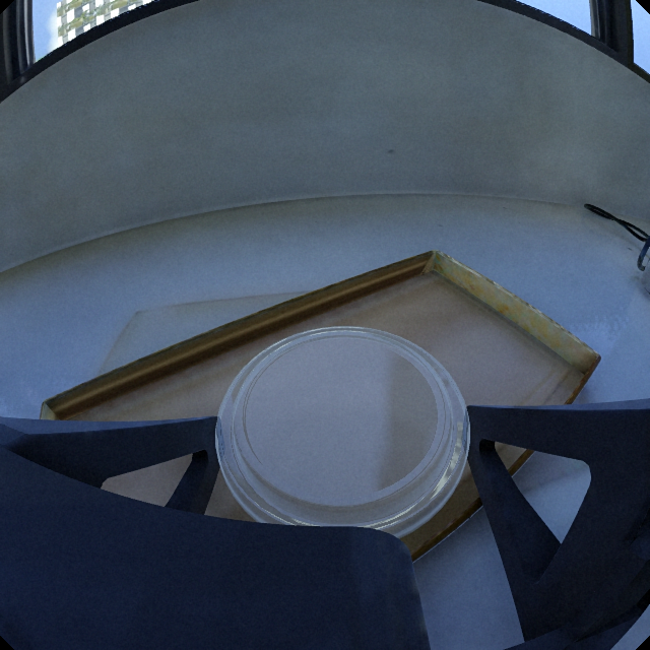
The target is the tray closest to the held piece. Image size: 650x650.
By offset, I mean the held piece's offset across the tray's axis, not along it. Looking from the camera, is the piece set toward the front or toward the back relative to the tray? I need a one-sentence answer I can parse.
It is set toward the front.
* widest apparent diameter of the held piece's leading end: 252 px
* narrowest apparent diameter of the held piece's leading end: 215 px
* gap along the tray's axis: 8 mm
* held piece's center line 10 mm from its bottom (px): [342, 404]
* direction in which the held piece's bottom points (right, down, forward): [0.05, 0.76, 0.65]
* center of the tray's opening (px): [317, 401]
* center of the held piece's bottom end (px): [342, 421]
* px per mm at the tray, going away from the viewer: 2.0
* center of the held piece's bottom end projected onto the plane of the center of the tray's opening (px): [342, 432]
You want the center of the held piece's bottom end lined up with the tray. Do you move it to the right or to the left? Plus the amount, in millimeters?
left, 8 mm
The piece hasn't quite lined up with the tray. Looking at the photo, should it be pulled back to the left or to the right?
It should be pulled back to the left.
